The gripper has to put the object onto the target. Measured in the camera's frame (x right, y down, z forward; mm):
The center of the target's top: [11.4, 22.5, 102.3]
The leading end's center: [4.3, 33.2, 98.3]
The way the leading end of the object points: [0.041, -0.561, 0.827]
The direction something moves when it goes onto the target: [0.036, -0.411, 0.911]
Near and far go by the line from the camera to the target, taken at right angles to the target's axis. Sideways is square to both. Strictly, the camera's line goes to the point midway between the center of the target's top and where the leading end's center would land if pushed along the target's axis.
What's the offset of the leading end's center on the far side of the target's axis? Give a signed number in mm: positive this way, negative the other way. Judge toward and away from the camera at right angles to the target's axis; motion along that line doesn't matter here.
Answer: +8

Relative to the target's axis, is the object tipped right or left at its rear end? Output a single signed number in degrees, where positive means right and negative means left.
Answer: -1.0

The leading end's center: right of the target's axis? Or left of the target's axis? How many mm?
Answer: 7 mm left

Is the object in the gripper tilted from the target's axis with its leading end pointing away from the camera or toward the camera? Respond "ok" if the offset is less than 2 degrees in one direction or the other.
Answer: Toward
